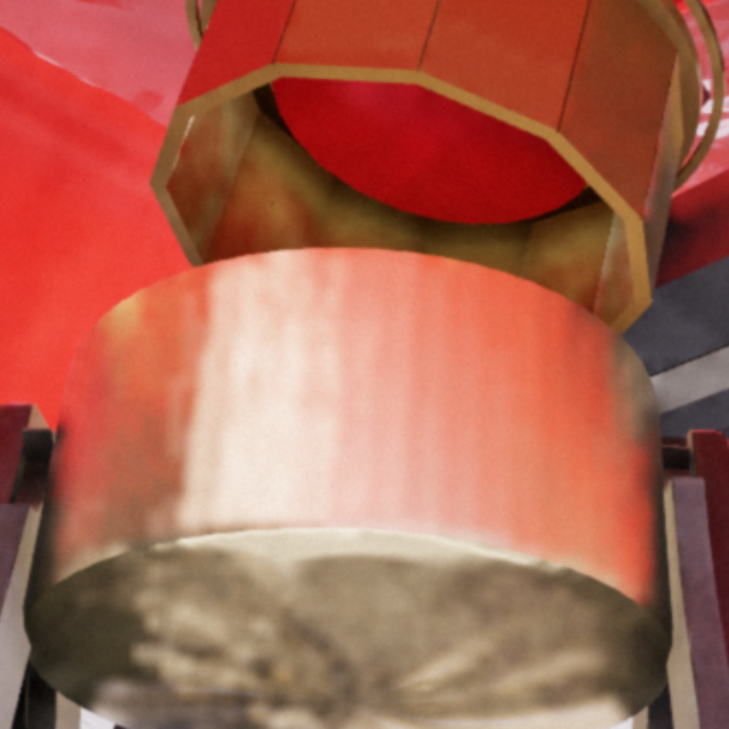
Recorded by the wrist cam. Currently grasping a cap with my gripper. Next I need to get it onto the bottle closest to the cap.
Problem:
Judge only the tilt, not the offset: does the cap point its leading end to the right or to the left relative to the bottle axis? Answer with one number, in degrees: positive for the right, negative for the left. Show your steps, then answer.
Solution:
Leading end at (366, 416)
20 mm back along its center line: (354, 645)
If it were straight, that would be at (303, 639)
The difference has a component of 50.6 px to the right
At about 13.29 px/mm, that's 50.6 / 13.29 = 3.8 mm
Its tail end leans asin(3.8 / 20) = 11° that way, so its leading end points to the left
Final answer: -11

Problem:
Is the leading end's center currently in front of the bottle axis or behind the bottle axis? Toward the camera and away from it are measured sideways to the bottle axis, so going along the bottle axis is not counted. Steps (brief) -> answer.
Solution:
Leading end at (366, 416), bottle at (399, 245)
Gap along the axis ≈ 12.7 mm
Pushed straight on, it lands at (401, 290)
Its miss has a component of 42.7 px away from the viewer
Scale that way ≈ 6.75 px/mm
Offset = 42.7 / 6.75 = 6.3 mm
Final answer: Behind

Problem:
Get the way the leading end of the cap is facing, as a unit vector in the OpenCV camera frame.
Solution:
[0.01, -0.87, 0.49]

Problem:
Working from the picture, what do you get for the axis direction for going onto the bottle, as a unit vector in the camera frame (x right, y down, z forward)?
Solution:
[0.20, -0.85, 0.49]

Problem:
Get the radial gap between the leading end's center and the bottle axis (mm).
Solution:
6.4 mm
